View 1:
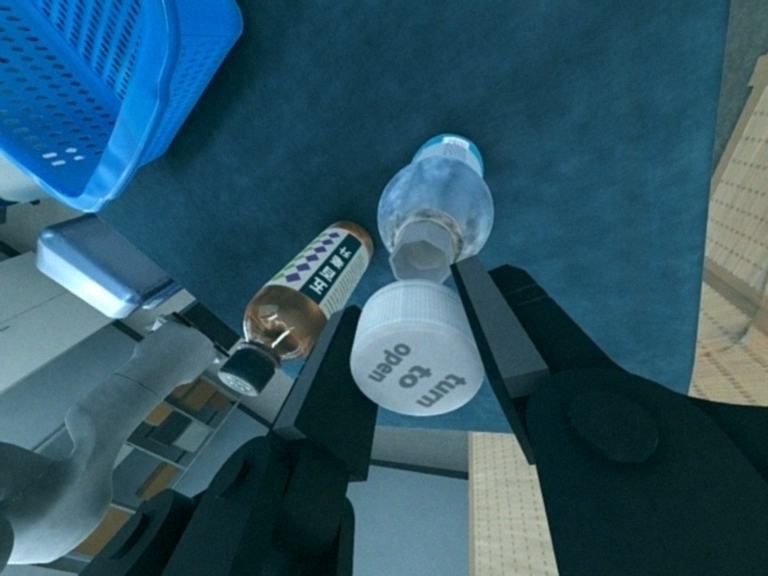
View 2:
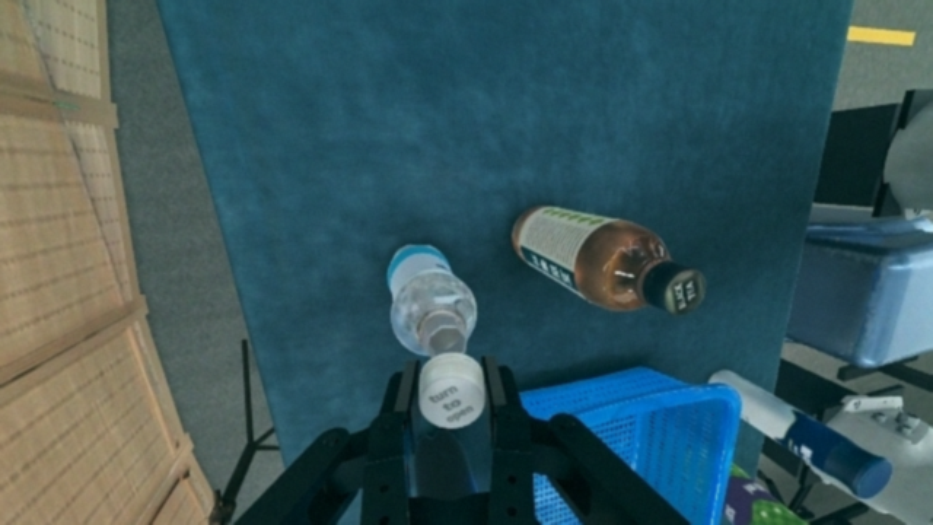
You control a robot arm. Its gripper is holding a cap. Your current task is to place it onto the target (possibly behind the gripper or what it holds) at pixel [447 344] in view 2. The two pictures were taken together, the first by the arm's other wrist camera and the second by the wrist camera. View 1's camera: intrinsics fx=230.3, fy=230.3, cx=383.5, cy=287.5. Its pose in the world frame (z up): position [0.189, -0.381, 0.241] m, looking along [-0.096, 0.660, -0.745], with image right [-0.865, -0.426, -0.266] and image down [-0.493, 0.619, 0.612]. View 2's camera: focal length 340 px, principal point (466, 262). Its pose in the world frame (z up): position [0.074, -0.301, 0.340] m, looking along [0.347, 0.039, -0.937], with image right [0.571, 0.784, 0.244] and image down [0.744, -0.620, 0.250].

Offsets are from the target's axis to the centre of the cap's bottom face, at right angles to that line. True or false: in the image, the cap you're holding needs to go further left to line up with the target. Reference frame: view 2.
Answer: False
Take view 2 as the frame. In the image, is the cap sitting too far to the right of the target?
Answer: No
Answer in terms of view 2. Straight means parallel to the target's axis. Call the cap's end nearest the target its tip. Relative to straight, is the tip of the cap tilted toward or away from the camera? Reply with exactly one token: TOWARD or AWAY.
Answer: TOWARD
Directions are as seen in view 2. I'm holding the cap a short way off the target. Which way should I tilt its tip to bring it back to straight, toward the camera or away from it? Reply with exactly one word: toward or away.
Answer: away
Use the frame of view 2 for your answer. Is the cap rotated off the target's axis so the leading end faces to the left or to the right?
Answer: right
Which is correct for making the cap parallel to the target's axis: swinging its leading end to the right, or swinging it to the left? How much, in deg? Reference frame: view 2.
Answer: left, 13 deg
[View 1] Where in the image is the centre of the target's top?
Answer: (419, 266)
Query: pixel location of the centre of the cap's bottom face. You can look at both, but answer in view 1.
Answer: (415, 328)
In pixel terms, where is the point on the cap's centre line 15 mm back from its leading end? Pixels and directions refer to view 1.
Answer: (414, 370)
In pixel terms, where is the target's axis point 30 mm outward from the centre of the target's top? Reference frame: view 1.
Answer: (404, 319)
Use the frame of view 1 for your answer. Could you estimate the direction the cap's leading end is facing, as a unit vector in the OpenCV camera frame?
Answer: [0.13, -0.48, 0.87]
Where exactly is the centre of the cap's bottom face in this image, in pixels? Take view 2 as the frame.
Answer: (451, 378)
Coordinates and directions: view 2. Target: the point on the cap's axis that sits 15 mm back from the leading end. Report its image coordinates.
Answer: (451, 401)
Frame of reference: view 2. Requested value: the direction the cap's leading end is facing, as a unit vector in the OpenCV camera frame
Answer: [-0.04, -0.35, 0.93]
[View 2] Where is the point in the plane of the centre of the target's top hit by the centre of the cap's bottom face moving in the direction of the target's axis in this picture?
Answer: (439, 345)
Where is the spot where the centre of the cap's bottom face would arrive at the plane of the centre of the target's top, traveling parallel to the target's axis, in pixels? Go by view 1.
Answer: (429, 263)
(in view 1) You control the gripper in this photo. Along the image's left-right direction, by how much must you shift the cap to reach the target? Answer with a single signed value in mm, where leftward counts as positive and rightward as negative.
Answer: +3.6 mm
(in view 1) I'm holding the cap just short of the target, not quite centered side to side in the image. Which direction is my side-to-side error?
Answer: Rightward.
